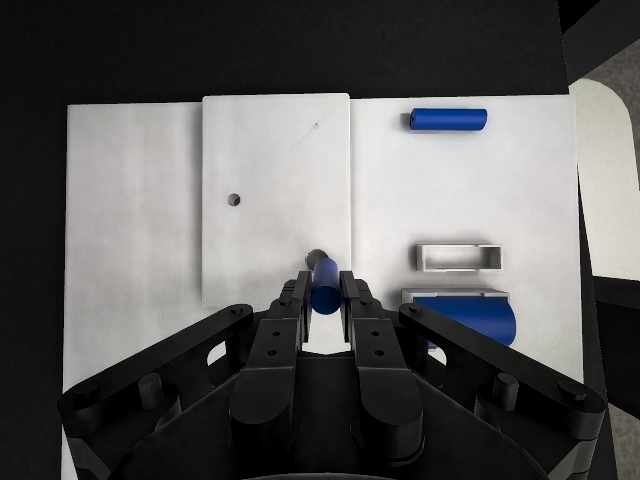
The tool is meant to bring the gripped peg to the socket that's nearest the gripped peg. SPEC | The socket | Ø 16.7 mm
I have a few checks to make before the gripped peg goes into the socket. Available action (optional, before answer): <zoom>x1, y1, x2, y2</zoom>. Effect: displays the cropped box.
<zoom>280, 230, 380, 330</zoom>
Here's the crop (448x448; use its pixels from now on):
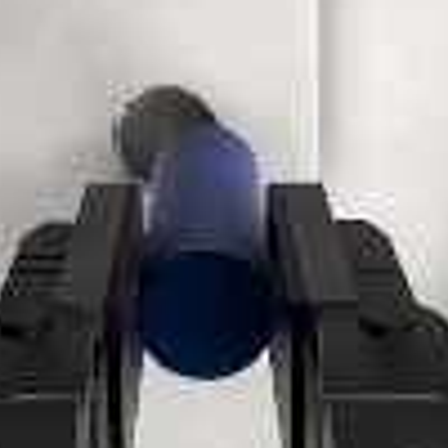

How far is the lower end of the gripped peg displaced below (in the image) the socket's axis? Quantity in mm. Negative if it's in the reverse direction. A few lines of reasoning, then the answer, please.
Leading end at (207, 175), socket at (165, 140)
Gap along the axis ≈ 5.2 mm
Pushed straight in, it lands at (207, 172)
Its miss has a component of 31.7 px toward the bottom of the picture
Scale that way ≈ 6.45 px/mm
Offset = 31.7 / 6.45 = 4.9 mm
Answer: +4.9

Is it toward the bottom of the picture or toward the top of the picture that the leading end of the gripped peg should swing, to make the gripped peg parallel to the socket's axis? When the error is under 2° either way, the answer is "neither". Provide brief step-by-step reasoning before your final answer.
Leading end at (207, 175)
30 mm back along its center line: (205, 252)
If it were straight, that would be at (205, 193)
The difference has a component of 60.0 px toward the bottom of the picture
At about 7.86 px/mm, that's 60.0 / 7.86 = 7.6 mm
Its back end leans asin(7.6 / 30) = 15° that way, so its leading end points toward the top of the picture
Answer: down

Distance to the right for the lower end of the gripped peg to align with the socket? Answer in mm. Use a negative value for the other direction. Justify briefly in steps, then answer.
Leading end at (207, 175), socket at (165, 140)
Gap along the axis ≈ 5.2 mm
Pushed straight in, it lands at (207, 172)
Its miss has a component of 42.1 px to the right
Scale that way ≈ 6.44 px/mm
Offset = 42.1 / 6.44 = 6.5 mm
Answer: -6.5

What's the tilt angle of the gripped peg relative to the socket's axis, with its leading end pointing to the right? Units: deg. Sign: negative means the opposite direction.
0
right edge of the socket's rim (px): (219, 140)
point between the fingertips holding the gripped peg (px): (205, 278)
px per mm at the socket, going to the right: 6.4
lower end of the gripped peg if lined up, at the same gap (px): (163, 142)
